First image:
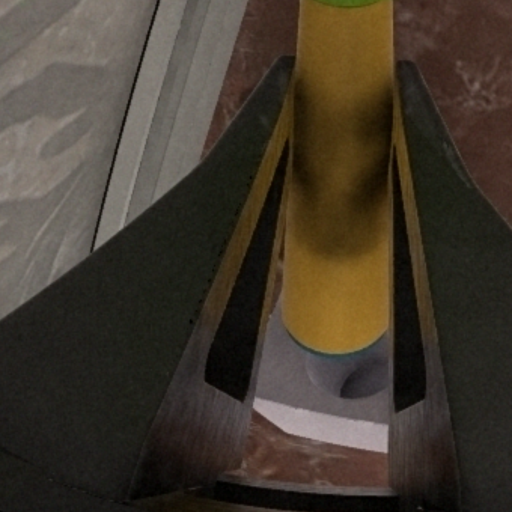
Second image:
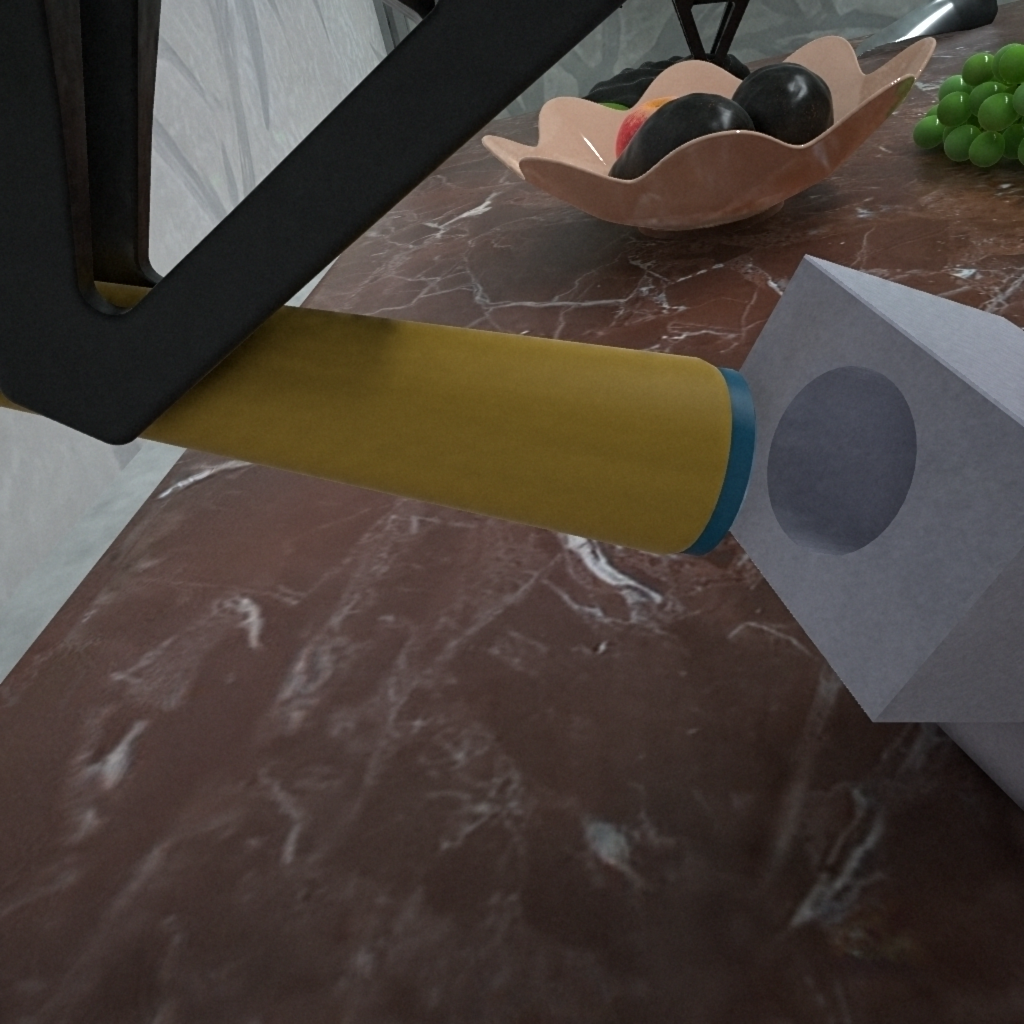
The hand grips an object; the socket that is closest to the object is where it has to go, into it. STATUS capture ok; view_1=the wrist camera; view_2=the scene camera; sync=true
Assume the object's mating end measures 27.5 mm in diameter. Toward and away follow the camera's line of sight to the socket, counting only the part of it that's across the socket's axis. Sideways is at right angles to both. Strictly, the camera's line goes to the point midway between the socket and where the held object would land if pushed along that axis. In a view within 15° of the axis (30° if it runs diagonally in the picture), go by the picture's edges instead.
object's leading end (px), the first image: [336, 319]
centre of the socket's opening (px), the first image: [355, 357]
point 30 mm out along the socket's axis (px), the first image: [327, 317]
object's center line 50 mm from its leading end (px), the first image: [340, 210]
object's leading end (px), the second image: [715, 463]
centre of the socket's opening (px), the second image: [834, 461]
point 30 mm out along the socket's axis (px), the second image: [673, 431]
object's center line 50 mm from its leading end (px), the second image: [358, 400]
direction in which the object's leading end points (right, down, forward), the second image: [0.97, 0.15, 0.20]
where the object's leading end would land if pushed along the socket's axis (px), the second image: [827, 482]
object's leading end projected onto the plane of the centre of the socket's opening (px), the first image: [355, 347]

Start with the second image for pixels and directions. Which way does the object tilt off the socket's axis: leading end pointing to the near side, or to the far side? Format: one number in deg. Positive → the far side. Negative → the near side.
-15

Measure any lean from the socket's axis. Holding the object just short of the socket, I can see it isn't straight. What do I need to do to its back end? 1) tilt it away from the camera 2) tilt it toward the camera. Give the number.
2

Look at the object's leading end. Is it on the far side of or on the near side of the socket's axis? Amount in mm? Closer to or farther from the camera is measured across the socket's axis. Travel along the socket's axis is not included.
far side, 0.6 mm

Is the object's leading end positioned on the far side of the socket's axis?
yes

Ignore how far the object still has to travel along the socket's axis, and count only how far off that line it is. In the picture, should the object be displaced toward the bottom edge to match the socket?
No

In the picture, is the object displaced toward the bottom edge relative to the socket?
Yes

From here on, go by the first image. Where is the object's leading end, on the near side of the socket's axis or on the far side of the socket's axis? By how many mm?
far side, 3.1 mm

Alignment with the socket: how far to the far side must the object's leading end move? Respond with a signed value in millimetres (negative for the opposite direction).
-3.1
